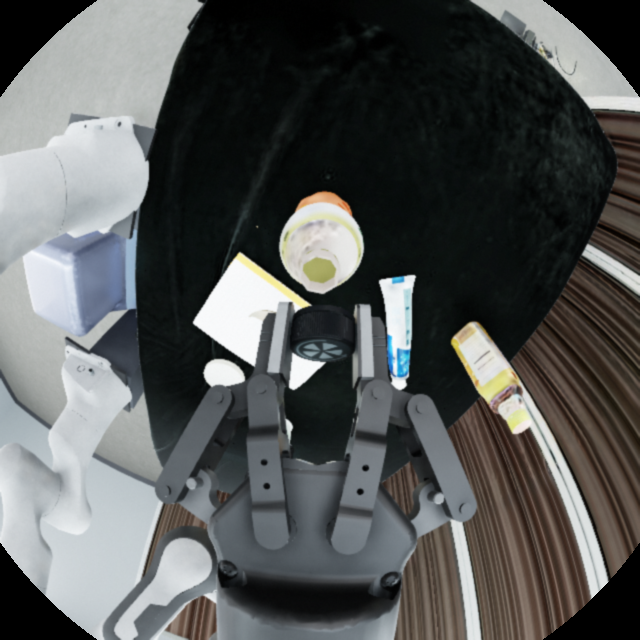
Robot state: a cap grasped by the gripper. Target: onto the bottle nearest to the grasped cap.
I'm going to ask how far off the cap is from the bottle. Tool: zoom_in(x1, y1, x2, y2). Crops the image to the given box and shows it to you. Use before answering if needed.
zoom_in(250, 220, 410, 380)
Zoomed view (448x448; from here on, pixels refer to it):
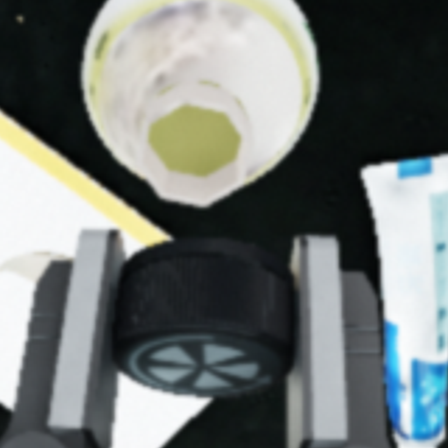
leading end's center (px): (206, 284)
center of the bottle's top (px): (194, 153)
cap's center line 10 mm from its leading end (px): (204, 335)
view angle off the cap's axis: 61 degrees
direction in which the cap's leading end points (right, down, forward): [0.05, -0.87, 0.49]
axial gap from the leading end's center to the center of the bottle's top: 36.4 mm
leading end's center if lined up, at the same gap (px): (188, 236)
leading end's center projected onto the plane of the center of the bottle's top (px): (208, 194)

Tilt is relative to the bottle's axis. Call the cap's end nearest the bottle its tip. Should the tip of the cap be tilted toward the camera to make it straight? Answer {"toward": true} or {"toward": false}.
{"toward": false}

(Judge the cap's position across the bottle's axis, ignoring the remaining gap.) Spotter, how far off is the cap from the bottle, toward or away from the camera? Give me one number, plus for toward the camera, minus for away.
-9.6 mm

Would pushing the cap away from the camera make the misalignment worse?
Yes

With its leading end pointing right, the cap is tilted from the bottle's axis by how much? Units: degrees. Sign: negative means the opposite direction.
0
